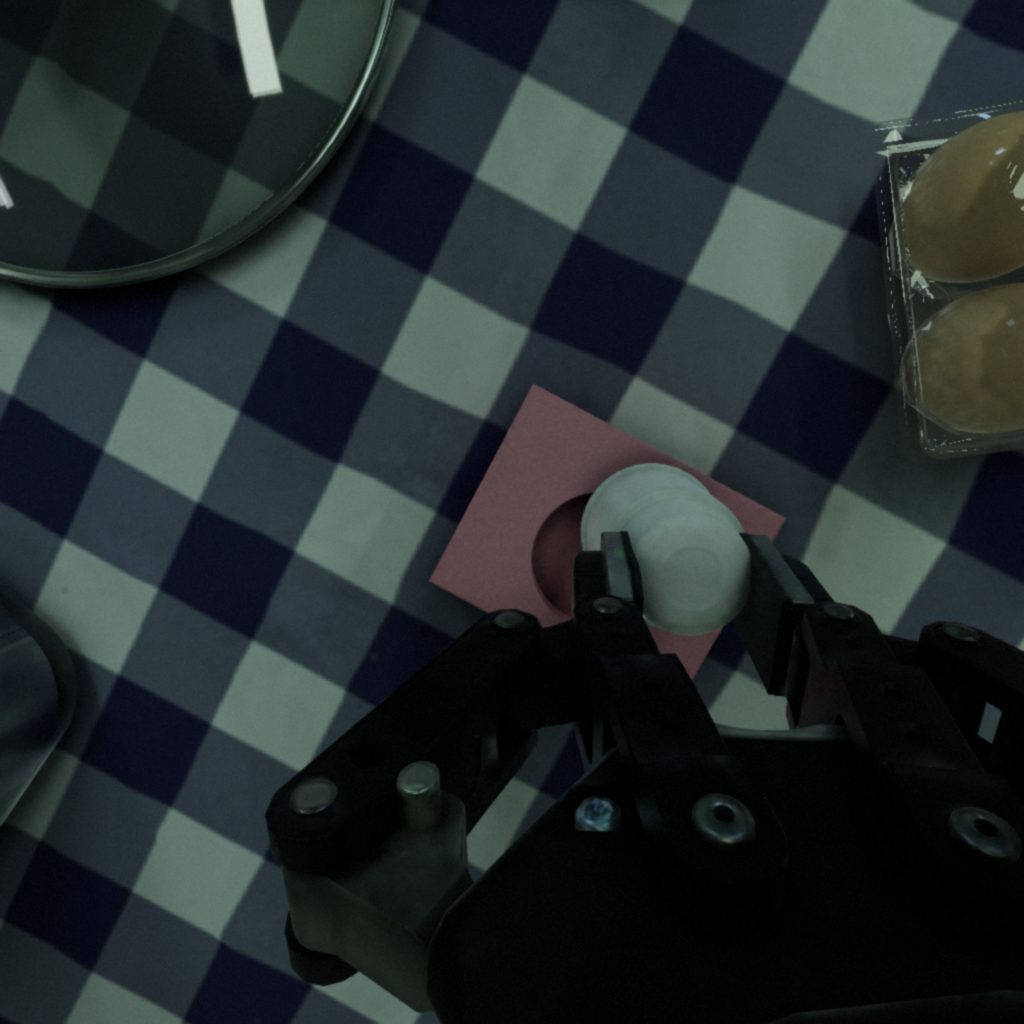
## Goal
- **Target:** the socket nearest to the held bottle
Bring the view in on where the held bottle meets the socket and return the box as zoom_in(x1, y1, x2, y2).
zoom_in(450, 340, 880, 770)
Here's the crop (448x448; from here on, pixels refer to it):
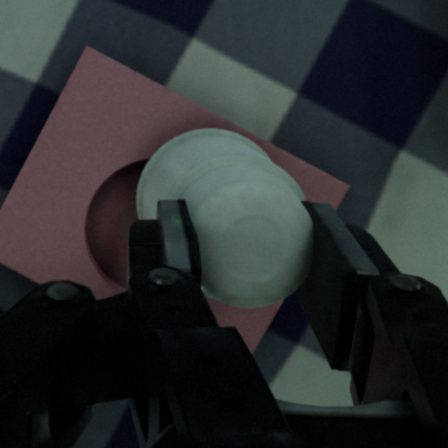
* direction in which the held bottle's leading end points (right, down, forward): [0.07, -0.12, 0.99]
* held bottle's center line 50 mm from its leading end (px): [236, 229]

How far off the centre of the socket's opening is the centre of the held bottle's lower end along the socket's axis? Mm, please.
Can't tell exactly when looking along the axis: roughly 0 to 14 mm. A side view would settle it.

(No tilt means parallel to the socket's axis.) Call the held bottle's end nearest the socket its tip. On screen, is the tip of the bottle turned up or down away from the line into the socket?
up

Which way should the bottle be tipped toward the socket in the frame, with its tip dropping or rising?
dropping
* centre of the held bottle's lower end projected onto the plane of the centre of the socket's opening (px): [206, 198]
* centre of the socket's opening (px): [157, 231]

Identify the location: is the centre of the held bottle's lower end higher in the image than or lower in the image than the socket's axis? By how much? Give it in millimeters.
higher, 10.6 mm
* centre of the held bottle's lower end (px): [207, 200]
